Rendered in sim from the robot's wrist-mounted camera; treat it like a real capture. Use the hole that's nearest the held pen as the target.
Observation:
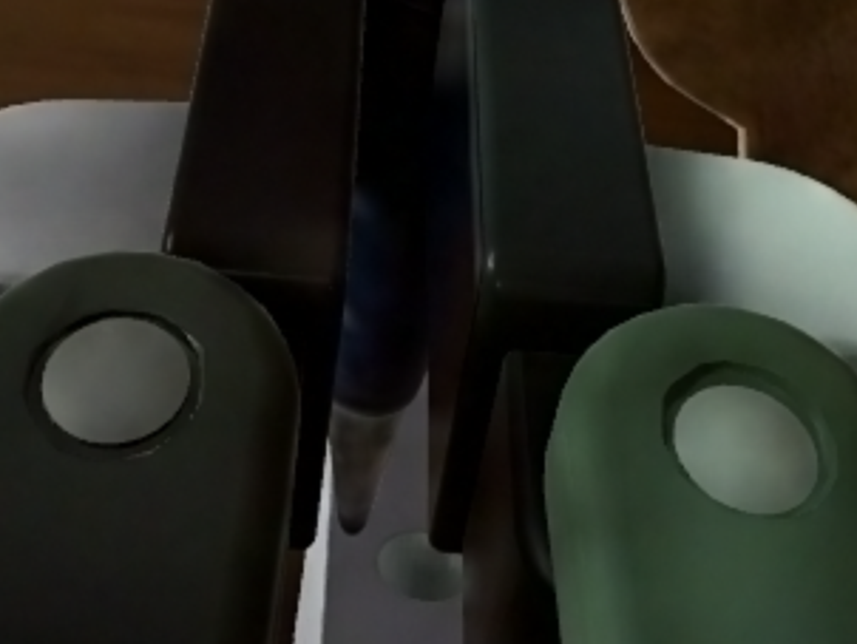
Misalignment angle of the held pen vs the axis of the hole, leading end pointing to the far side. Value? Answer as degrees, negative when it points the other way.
12.5
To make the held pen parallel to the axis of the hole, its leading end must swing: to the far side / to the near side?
Near side
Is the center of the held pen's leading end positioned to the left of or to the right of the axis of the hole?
Left
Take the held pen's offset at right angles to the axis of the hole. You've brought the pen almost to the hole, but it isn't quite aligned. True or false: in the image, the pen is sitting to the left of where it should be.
True
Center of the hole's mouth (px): (425, 565)
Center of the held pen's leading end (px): (351, 528)
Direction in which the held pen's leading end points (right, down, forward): [-0.10, 0.86, 0.50]
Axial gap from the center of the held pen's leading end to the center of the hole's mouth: 2.5 mm
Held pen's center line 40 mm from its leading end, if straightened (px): (405, 75)
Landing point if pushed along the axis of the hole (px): (348, 554)
